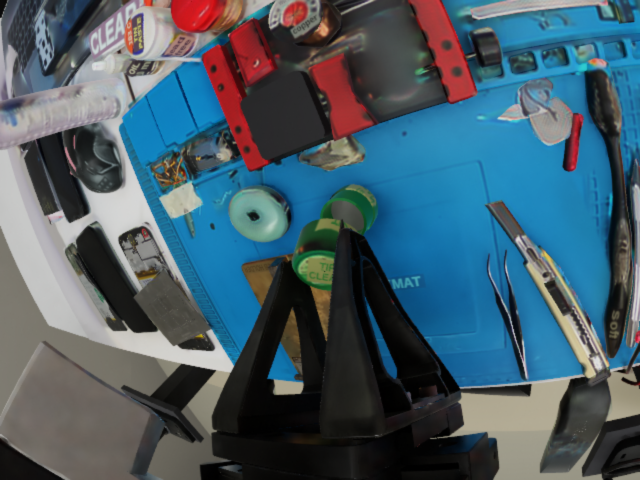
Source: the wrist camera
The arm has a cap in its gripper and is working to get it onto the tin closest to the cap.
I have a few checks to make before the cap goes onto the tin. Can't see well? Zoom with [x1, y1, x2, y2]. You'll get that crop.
[280, 160, 420, 300]
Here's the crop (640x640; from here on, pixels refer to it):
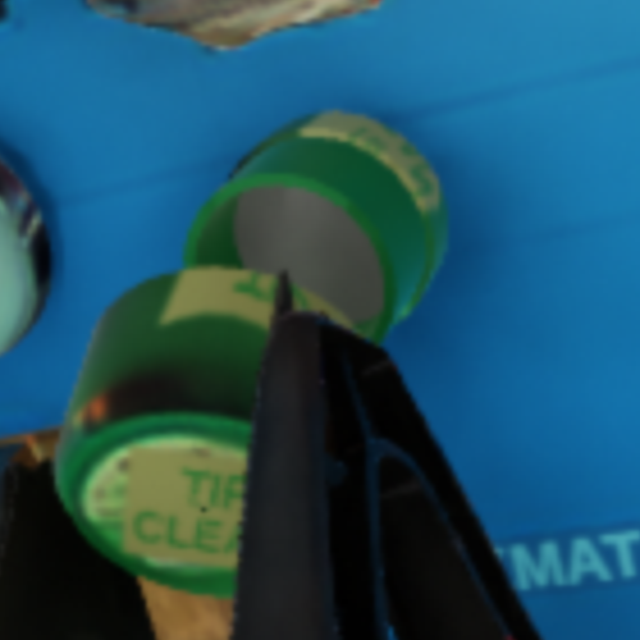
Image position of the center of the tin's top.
x=287, y=280
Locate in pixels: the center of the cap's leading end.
x=233, y=381
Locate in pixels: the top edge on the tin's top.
x=290, y=173
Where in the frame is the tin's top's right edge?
x=397, y=299
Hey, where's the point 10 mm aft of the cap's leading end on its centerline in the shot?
x=216, y=454
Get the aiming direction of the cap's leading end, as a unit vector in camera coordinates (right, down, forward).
[0.18, -0.69, 0.70]
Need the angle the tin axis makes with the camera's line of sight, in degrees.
30
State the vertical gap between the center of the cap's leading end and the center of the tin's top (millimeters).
26.6
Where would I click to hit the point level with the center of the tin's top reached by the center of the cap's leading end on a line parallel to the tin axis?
x=316, y=279
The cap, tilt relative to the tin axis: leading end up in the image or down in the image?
Up
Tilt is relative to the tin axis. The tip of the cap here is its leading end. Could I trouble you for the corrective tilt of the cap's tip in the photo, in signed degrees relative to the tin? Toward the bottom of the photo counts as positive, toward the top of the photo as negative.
+16°
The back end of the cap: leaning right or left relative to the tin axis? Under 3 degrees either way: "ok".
Right
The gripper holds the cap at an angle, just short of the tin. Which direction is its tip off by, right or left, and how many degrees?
Left, 11 degrees
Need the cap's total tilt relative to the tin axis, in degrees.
20
